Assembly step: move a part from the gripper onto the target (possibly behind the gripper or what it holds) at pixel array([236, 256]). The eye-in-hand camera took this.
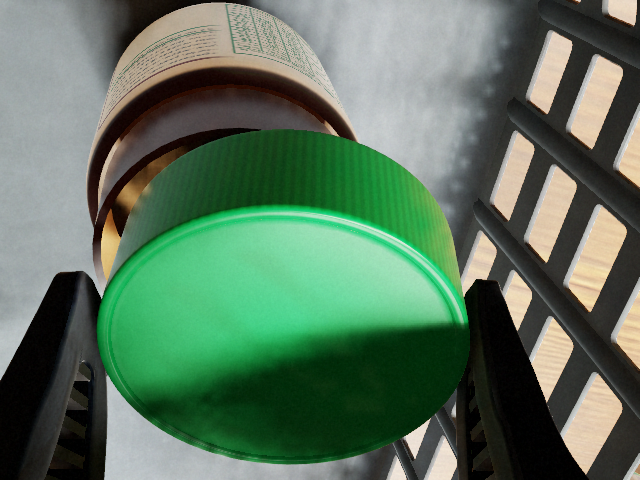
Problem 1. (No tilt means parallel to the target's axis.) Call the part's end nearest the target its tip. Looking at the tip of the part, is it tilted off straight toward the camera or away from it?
Toward
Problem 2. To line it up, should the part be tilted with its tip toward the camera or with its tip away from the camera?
Tilt it 5° with its tip away from the camera.
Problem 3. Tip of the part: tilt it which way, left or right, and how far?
9° to the left
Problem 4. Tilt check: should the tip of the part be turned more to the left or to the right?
left
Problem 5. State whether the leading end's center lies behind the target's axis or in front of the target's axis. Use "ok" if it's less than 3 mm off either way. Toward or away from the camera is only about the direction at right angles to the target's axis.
ok
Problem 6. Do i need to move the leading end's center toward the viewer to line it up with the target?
yes
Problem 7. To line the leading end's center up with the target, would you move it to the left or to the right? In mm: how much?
left, 10.2 mm
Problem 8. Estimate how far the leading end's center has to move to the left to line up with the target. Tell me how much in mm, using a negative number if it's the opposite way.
+10.2
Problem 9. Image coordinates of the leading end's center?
(288, 273)
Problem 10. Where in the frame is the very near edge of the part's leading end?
(268, 129)
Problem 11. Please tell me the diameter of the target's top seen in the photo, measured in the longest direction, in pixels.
282 px
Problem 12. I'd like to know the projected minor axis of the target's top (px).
230 px
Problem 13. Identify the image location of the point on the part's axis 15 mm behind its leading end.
(285, 325)
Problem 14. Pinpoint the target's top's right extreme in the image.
(373, 235)
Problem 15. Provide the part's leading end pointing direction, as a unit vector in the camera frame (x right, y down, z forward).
[0.01, -0.62, 0.78]
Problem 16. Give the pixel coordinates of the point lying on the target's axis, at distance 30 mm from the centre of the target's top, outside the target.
(246, 350)
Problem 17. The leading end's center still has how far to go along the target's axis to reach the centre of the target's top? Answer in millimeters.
7.9 mm
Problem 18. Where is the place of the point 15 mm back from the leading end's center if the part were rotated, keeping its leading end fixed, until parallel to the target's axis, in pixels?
(298, 319)
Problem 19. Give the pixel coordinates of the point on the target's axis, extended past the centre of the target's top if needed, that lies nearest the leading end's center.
(238, 277)
